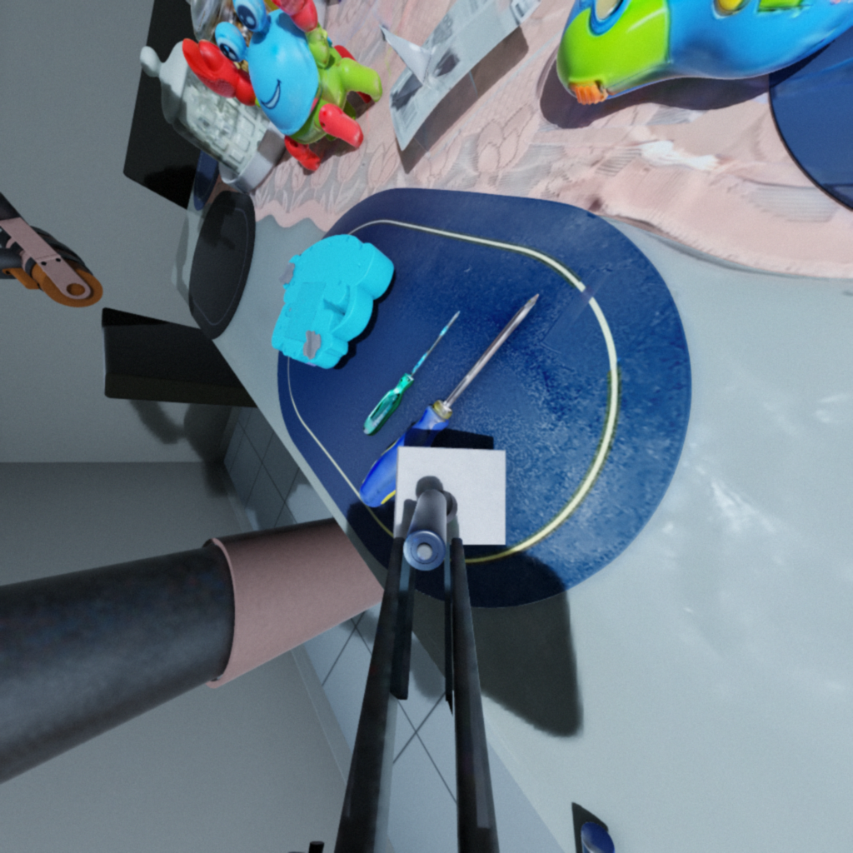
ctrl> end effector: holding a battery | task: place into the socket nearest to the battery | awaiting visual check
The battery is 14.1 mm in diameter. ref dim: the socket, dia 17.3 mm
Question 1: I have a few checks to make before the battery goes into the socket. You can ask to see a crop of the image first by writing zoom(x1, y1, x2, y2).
zoom(380, 460, 500, 580)
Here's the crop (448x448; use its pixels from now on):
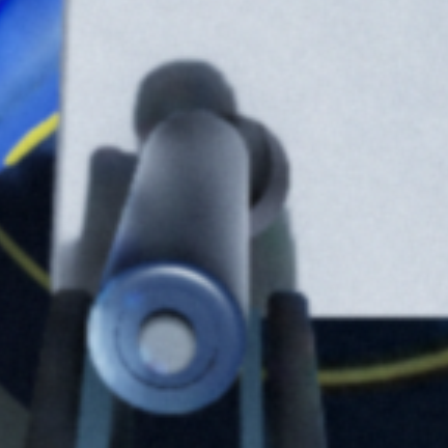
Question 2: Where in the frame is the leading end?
(195, 161)
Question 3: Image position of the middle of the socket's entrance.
(229, 177)
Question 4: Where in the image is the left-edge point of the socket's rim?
(167, 179)
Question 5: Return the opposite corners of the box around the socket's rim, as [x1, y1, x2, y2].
[167, 114, 290, 241]
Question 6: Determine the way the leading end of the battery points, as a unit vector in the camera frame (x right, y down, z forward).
[0.07, -0.05, 1.00]
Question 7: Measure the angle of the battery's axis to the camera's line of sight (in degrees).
18
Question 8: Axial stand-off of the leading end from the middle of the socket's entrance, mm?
Can't tell exactly when looking along the axis: roughly 1 to 17 mm. A side view would help.
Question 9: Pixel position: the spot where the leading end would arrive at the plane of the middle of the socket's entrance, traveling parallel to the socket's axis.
(189, 154)
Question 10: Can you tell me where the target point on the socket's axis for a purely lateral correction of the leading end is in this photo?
(237, 186)
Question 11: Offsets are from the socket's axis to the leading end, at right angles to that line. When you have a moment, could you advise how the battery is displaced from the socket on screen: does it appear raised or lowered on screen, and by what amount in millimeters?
Raised, 3.3 mm
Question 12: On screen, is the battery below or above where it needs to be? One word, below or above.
above
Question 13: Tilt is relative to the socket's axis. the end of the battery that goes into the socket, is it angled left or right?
right
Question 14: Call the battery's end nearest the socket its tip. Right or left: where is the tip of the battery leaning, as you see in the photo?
right
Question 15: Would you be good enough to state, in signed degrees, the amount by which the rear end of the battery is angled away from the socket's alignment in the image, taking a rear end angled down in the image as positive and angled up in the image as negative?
+9°
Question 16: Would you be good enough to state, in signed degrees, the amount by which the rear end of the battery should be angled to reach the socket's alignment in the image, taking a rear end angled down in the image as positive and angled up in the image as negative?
-9°
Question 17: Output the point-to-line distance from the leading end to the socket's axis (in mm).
6.5
